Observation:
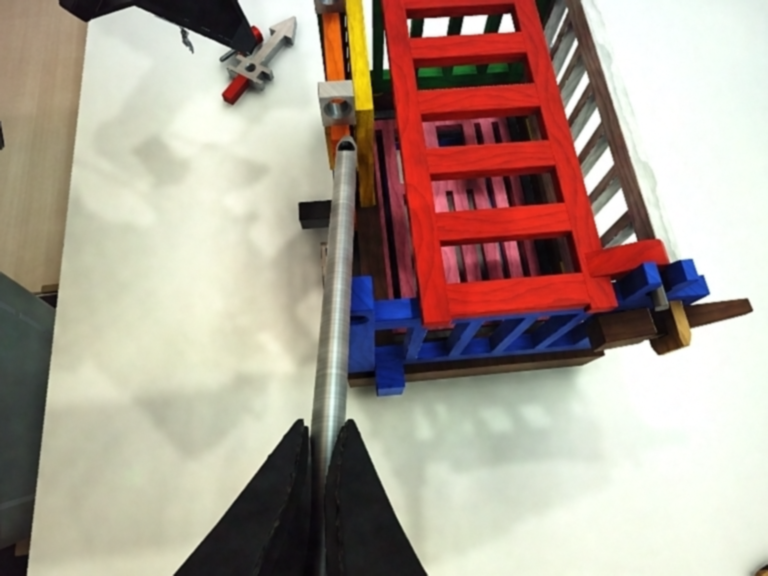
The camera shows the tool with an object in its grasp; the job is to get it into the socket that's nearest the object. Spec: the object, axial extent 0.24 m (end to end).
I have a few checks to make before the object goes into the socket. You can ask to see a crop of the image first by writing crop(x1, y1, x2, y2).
crop(270, 80, 410, 220)
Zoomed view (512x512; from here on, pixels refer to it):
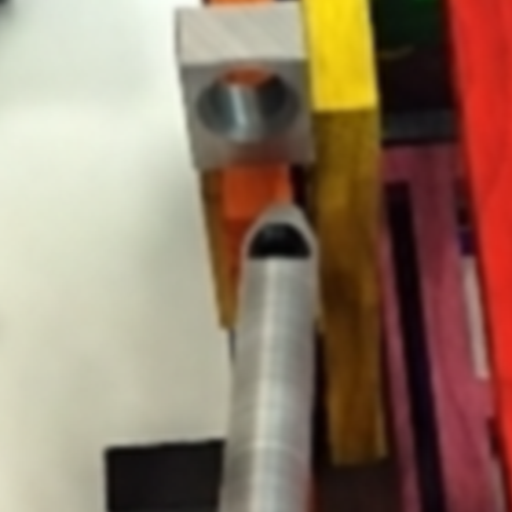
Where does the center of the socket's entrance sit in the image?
(248, 105)
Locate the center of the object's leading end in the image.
(283, 218)
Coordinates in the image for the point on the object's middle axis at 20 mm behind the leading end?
(275, 331)
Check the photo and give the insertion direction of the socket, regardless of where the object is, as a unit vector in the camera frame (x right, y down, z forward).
[-0.09, -0.94, 0.34]
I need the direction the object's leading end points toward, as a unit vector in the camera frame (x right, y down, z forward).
[-0.01, -0.76, 0.65]
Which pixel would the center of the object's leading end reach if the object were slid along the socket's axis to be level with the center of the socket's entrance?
(273, 104)
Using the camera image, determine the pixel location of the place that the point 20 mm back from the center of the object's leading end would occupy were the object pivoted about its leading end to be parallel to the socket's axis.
(296, 378)
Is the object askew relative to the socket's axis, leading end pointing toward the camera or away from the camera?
Away
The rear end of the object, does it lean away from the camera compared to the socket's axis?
No
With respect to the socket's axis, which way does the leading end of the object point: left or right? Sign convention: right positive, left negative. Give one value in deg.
5
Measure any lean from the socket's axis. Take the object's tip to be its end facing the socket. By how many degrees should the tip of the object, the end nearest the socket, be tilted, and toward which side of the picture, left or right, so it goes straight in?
5° to the left
